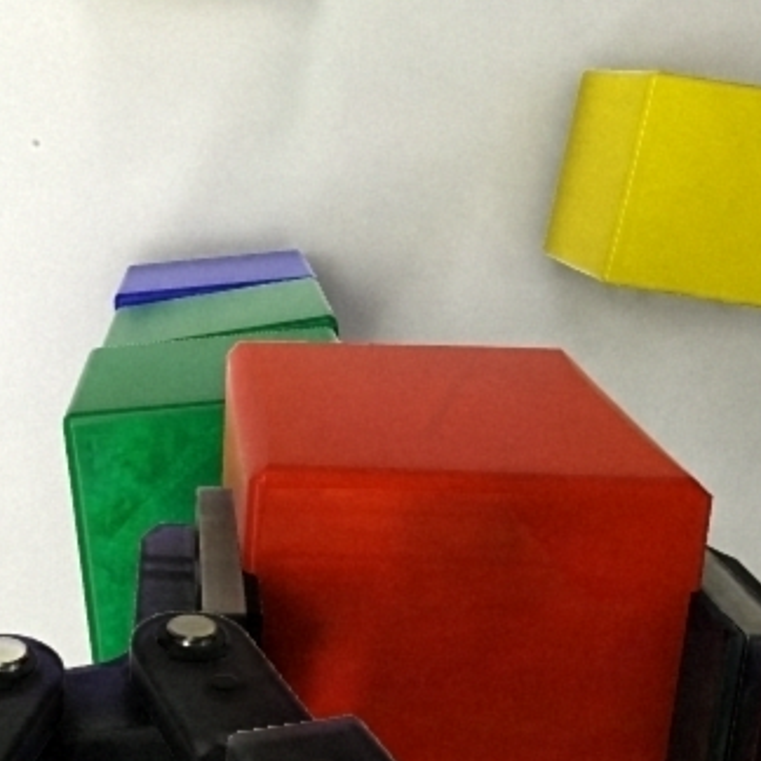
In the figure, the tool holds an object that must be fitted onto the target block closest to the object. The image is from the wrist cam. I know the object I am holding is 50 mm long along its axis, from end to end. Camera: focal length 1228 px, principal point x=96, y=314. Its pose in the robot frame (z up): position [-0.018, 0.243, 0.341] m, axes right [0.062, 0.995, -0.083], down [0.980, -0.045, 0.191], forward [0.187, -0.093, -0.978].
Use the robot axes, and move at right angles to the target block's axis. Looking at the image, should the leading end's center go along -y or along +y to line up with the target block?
-y

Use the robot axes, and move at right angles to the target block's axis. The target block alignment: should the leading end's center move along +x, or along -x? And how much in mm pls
+x, 11 mm

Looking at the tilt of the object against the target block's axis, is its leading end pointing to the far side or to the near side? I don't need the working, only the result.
Near side

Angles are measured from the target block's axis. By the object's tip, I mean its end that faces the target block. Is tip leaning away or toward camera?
toward

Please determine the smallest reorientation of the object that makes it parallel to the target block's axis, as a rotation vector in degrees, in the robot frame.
[1, -4, 0]

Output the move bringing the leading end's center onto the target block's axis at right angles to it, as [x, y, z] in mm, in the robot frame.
[11.4, -24.2, 0.0]

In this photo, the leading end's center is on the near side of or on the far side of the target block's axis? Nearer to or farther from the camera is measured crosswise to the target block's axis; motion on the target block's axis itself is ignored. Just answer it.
Near side

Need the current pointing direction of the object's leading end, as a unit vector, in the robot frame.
[-0.08, -0.02, -1.00]

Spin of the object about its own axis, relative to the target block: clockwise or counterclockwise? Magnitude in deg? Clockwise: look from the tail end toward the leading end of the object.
Clockwise, 7°

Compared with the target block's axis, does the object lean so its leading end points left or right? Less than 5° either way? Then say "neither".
neither
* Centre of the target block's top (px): x=227, y=548
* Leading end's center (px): x=386, y=497
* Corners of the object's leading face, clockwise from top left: x=227, y=337, x=571, y=345, x=535, y=649, x=216, y=637
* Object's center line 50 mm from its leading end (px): x=462, y=679
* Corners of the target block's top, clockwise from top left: x=61, y=415, x=368, y=387, x=390, y=679, x=96, y=699
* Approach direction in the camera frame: [0.08, -0.19, 0.98]
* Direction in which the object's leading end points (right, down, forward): [0.06, -0.26, 0.96]
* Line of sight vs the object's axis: 26°
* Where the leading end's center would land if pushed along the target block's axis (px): x=377, y=477
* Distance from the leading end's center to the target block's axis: 27 mm
